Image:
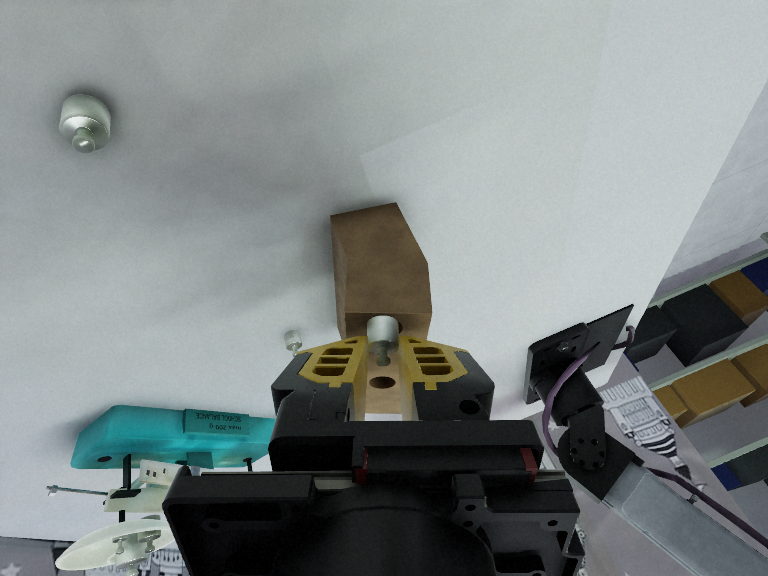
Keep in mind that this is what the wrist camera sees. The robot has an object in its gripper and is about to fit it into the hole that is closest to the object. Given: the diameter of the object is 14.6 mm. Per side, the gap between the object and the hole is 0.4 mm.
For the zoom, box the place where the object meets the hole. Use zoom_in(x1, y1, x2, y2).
zoom_in(320, 280, 420, 380)
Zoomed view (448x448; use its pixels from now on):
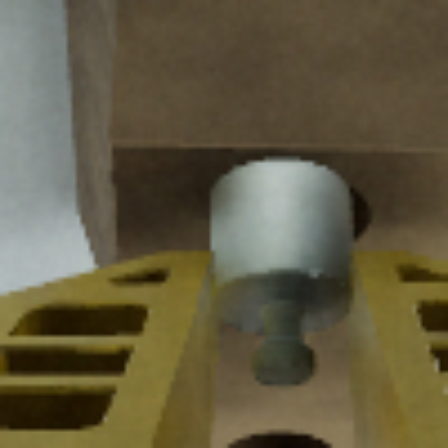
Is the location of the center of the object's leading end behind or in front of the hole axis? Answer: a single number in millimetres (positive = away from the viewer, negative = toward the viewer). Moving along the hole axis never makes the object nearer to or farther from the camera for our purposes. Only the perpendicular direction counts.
-5.5
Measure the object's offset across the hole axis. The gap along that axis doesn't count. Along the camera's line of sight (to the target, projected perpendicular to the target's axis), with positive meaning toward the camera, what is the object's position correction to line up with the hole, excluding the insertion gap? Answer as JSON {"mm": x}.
{"mm": -5.5}
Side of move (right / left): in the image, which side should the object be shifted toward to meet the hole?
Right
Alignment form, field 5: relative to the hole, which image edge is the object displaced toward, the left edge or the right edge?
Left edge
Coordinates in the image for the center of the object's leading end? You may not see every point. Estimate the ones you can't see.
[280, 192]
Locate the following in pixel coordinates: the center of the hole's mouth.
[298, 216]
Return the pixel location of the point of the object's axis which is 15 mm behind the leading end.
[282, 323]
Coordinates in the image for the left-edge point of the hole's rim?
[226, 217]
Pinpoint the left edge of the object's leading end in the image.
[210, 193]
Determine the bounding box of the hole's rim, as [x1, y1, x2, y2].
[226, 175, 371, 256]
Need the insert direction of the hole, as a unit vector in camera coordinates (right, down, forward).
[0.00, -0.78, 0.63]
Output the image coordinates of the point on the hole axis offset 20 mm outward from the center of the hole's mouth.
[300, 384]
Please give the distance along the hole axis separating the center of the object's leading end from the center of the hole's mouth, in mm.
0.7
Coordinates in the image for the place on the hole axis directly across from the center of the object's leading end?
[298, 222]
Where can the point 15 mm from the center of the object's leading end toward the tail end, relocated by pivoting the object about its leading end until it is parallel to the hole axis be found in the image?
[280, 318]
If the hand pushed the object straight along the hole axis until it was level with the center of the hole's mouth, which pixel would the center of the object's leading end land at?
[280, 187]
